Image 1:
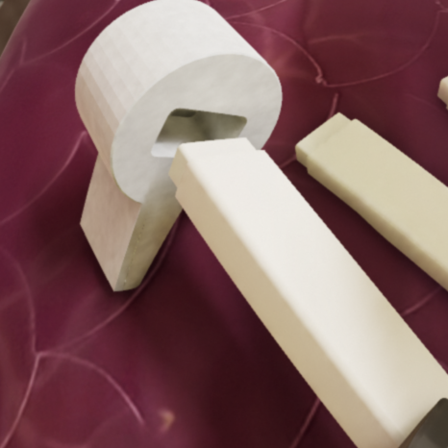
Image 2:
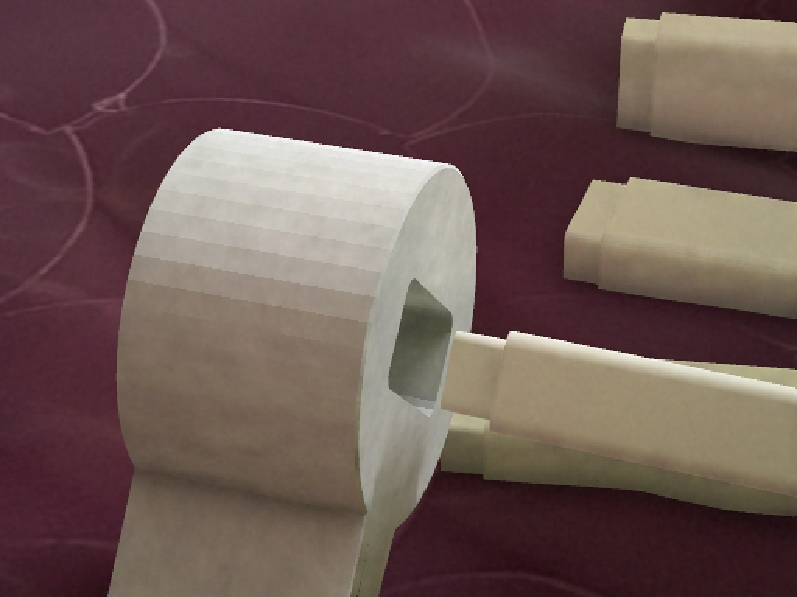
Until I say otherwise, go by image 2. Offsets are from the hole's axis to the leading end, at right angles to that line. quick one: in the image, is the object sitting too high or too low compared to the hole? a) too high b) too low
b

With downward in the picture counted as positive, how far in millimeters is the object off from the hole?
+2.9 mm

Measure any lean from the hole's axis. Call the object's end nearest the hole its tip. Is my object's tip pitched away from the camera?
No.

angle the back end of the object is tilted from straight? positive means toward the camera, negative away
-2°

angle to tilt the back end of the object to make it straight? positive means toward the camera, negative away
+2°
